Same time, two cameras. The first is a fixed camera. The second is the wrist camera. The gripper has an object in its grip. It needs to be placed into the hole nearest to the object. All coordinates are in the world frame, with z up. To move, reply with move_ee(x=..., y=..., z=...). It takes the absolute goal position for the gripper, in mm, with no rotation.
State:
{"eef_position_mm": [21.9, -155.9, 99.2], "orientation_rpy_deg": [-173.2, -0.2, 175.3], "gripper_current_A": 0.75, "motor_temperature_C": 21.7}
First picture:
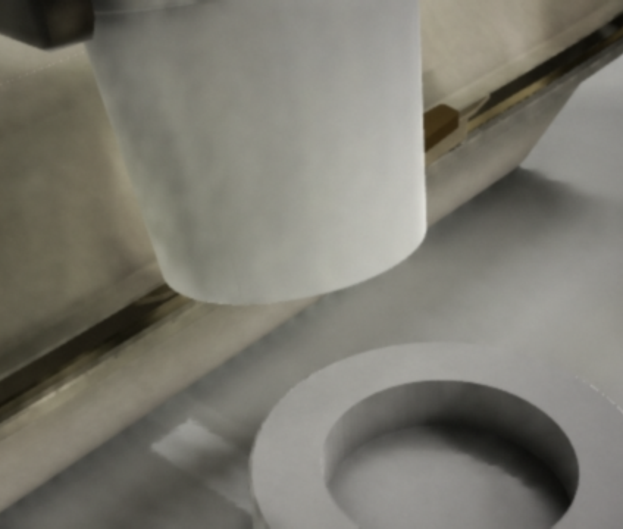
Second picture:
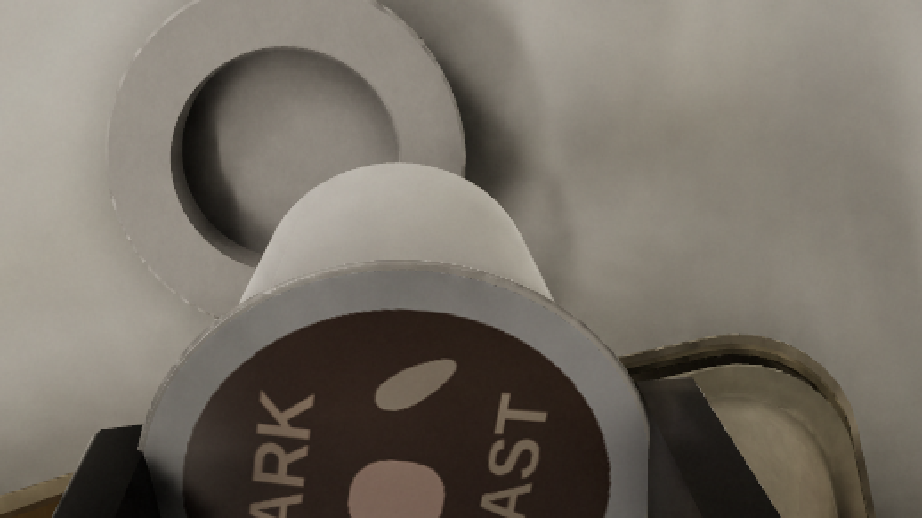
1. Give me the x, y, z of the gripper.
[21.9, -155.9, 99.2]
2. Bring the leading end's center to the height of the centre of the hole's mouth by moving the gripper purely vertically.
move_ee(x=21.9, y=-155.9, z=57.5)
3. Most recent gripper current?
0.75 A
